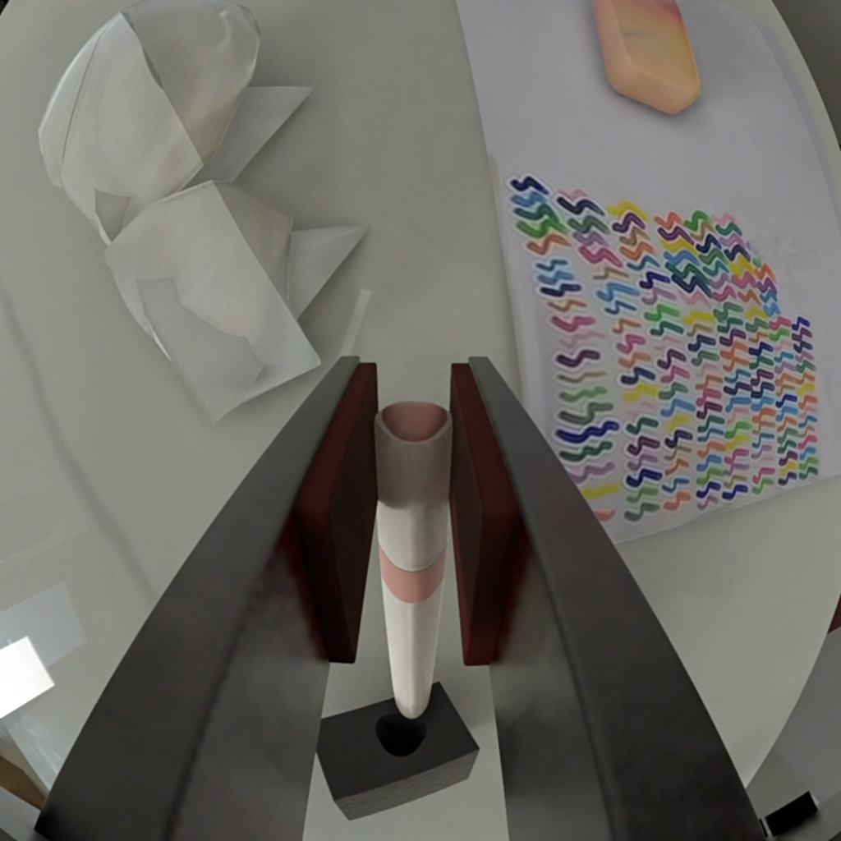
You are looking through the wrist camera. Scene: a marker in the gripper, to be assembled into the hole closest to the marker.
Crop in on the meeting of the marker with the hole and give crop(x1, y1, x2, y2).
crop(310, 580, 520, 790)
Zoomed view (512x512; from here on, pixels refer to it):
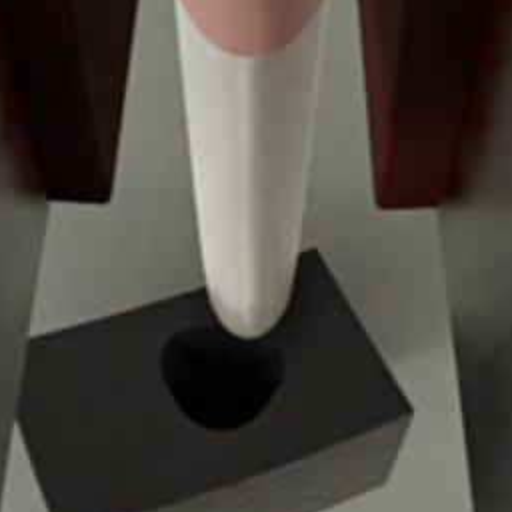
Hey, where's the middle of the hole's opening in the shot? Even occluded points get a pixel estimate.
(222, 372)
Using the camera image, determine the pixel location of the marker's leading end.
(249, 301)
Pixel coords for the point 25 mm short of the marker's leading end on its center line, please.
(249, 243)
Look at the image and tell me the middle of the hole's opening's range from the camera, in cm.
16.6 cm
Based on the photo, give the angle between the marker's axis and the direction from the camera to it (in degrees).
19.3
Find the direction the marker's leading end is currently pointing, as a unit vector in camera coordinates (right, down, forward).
[-0.02, 0.85, 0.53]
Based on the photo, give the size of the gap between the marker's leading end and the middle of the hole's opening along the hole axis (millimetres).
1.2
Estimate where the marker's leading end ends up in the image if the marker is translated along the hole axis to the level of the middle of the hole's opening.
(249, 304)
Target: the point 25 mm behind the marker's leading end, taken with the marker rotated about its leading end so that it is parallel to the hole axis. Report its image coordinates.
(248, 225)
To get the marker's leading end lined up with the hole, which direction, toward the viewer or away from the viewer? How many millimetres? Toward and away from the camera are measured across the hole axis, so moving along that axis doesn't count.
12.1 mm toward
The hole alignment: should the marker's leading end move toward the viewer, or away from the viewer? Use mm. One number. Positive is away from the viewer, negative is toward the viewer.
-12.1
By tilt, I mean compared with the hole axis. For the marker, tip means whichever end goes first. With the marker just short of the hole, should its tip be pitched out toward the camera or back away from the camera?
Out toward the camera
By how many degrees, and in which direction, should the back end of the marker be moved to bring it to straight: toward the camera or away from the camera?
6.5°, away from the camera
